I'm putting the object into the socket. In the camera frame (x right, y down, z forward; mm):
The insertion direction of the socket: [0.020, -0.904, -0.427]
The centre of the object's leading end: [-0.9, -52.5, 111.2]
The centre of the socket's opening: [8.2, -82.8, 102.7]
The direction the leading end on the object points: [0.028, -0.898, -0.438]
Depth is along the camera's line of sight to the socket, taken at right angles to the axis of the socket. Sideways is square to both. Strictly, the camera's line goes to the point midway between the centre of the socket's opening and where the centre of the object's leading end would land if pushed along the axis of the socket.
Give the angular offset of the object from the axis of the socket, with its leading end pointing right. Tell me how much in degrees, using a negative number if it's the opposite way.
1
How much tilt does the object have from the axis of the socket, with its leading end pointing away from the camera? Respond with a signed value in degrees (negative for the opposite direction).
-1
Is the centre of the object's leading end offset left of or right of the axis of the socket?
left
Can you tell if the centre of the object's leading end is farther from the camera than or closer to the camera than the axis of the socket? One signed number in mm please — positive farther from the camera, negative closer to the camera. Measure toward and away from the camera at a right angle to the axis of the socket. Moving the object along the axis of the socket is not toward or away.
-5
